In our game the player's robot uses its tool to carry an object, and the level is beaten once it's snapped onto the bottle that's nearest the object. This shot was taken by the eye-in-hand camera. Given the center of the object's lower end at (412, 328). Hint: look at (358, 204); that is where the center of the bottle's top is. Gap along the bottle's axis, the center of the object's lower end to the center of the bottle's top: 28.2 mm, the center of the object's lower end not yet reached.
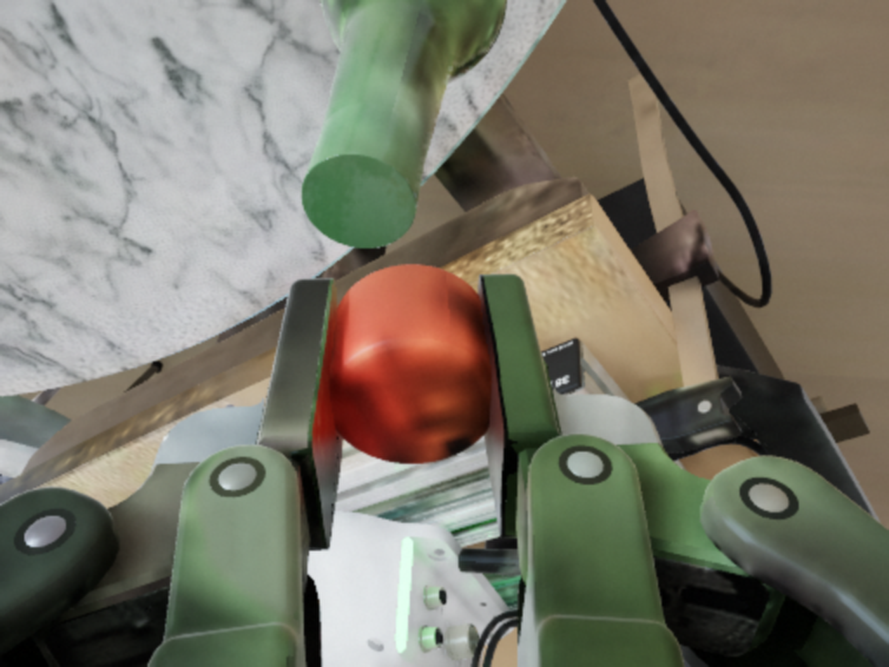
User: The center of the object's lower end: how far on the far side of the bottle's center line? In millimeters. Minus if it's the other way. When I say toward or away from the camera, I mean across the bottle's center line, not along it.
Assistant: 0
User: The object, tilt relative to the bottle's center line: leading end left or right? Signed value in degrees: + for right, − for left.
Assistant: -5.8
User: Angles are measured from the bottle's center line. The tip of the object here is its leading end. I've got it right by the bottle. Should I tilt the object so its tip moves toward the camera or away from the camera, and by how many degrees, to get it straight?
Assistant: Tip toward the camera, 8.6°
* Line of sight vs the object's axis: 38.1 degrees
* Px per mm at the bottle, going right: 5.5
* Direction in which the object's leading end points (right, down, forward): [-0.05, -0.62, 0.78]
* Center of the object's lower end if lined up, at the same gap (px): (330, 311)
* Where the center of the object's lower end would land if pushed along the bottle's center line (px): (428, 220)
